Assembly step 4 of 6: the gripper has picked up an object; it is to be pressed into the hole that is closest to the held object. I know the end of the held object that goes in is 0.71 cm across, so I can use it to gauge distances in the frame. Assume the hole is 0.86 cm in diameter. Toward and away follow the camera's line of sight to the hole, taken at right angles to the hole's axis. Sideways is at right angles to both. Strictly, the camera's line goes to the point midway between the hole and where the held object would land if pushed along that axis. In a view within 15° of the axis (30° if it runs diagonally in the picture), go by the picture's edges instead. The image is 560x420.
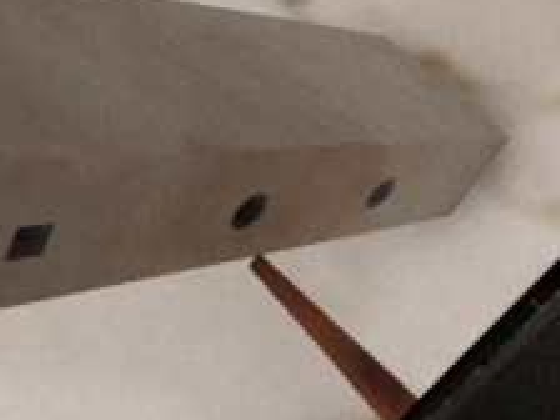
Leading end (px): [253, 259]
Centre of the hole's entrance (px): [250, 212]
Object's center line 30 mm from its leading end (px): [370, 379]
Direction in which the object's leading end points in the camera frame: [-0.68, -0.70, 0.22]

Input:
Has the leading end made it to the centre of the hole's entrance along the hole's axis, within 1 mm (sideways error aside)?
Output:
No
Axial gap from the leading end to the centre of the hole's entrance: 0.53 cm
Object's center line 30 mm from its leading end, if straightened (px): [365, 379]
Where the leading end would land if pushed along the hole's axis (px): [235, 240]

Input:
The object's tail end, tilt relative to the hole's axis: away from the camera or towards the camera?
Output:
Away

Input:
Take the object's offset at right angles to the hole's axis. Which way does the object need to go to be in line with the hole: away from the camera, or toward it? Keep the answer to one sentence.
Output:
It needs to go toward the camera.

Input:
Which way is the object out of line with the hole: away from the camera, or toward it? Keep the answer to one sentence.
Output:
It is out of line away from the camera.
